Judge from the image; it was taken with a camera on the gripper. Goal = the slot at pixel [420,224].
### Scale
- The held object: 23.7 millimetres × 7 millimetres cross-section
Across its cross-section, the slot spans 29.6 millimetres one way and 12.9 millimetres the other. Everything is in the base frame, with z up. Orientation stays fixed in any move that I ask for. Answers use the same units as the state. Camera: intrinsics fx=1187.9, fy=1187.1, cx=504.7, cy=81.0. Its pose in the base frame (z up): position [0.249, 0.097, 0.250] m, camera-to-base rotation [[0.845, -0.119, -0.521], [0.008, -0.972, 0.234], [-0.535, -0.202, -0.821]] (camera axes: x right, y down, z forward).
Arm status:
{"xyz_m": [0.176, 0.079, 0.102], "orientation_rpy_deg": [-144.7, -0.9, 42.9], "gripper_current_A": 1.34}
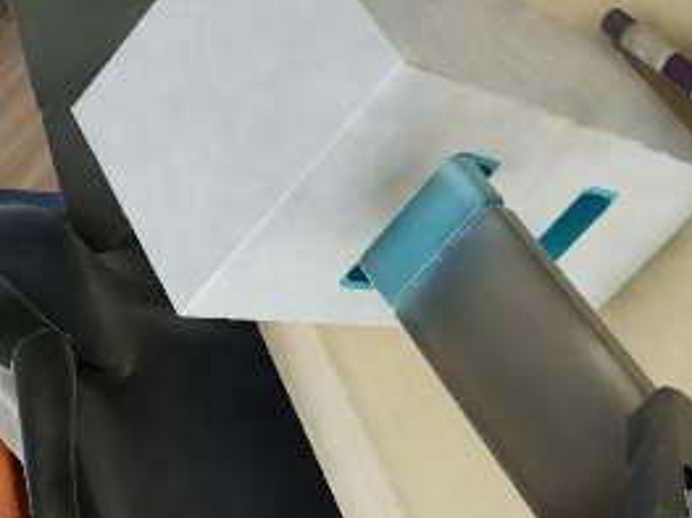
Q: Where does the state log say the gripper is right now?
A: [0.176, 0.079, 0.102]

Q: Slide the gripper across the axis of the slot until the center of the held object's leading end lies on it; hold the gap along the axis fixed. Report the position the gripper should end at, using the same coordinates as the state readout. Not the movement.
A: [0.170, 0.074, 0.087]
